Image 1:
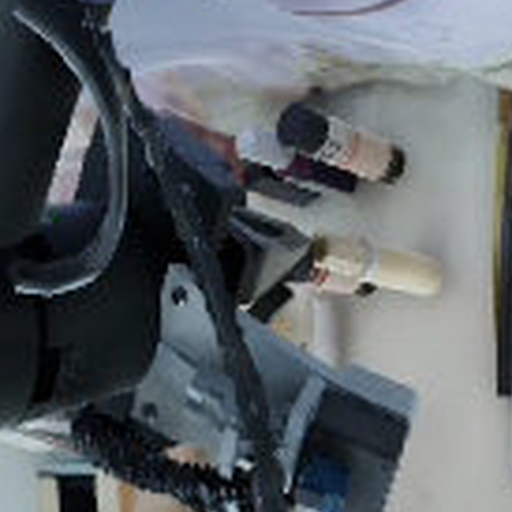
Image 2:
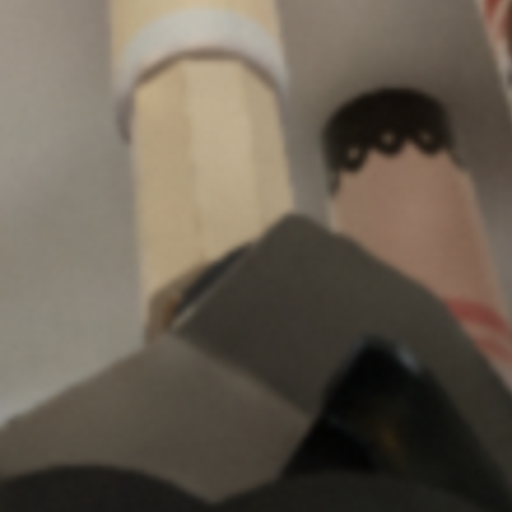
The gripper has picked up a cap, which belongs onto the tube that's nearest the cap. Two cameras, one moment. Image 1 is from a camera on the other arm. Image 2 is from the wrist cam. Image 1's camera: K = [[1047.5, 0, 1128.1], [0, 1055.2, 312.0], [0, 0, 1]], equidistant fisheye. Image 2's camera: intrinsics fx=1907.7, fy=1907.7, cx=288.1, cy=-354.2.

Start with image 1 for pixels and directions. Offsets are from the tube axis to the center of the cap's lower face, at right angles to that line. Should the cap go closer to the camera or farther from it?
Closer
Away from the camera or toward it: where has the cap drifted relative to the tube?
Away from it
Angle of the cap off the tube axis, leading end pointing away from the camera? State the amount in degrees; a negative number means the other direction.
-11
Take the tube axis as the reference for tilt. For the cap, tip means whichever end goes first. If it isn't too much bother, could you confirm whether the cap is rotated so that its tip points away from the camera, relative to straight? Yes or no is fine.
No
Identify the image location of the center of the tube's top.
(317, 248)
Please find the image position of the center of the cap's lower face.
(303, 260)
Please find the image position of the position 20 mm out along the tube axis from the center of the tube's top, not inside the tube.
(285, 239)
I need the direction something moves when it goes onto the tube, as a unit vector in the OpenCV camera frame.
[-0.01, 0.11, 0.99]
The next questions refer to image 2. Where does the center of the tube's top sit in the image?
(226, 319)
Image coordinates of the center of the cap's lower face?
(273, 314)
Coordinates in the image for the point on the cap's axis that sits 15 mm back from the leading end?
(336, 459)
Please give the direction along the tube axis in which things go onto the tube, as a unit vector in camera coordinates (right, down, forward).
[-0.11, -0.47, 0.88]
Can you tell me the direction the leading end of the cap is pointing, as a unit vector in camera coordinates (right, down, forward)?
[-0.32, -0.42, 0.85]
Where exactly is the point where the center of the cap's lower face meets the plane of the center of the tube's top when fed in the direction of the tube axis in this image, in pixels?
(267, 271)
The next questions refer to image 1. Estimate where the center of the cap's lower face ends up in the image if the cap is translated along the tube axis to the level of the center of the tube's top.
(311, 262)
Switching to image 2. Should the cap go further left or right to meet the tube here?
left
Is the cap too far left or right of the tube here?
right
